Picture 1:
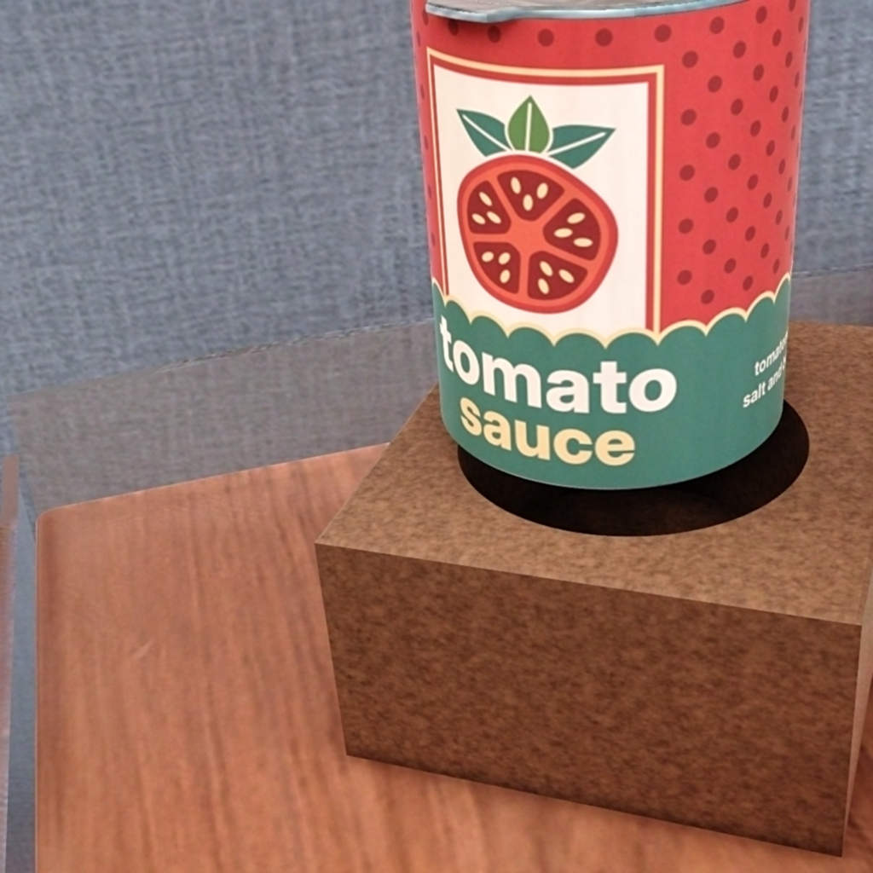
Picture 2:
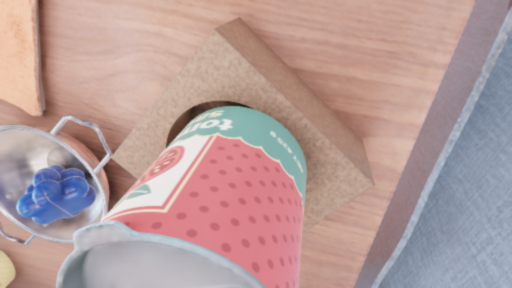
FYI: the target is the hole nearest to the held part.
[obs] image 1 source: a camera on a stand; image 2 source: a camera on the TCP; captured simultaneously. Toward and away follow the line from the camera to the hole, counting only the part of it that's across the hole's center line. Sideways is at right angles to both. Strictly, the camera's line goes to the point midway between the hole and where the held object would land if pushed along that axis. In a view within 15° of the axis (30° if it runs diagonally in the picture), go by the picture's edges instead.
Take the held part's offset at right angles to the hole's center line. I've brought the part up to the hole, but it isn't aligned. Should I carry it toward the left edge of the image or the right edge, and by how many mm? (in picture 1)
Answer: The right edge, 3.8 mm
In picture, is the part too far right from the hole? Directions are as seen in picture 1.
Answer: No
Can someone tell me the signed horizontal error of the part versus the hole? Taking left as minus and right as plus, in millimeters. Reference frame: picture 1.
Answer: -3.8 mm
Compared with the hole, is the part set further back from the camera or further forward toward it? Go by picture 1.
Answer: Further back
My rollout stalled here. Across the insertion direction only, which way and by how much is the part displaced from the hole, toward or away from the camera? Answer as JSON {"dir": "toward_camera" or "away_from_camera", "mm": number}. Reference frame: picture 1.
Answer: {"dir": "away_from_camera", "mm": 6.1}
